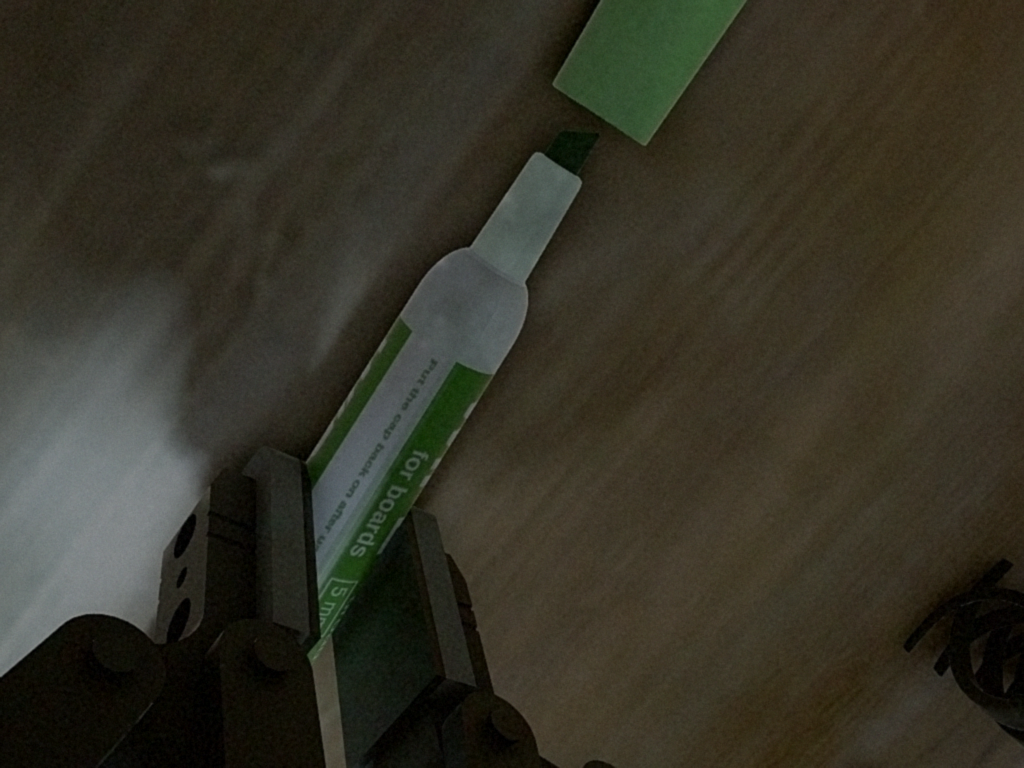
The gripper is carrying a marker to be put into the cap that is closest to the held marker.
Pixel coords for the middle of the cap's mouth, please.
(598, 115)

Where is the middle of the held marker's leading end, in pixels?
(591, 128)

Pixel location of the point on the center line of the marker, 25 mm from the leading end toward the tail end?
(495, 279)

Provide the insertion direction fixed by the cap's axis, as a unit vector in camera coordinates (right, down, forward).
[0.53, -0.81, -0.24]

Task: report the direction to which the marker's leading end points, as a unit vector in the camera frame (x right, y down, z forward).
[0.53, -0.82, -0.22]

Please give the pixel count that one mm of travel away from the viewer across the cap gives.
0.0

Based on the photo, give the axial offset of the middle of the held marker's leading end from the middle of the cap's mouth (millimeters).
2.0

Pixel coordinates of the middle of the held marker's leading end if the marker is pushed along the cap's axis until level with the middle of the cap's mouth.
(599, 115)

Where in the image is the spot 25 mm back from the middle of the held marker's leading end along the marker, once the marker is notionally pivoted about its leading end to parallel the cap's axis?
(495, 279)

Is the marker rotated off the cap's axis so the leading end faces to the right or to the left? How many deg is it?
0 degrees

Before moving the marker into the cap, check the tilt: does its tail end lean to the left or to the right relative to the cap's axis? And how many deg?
0 degrees
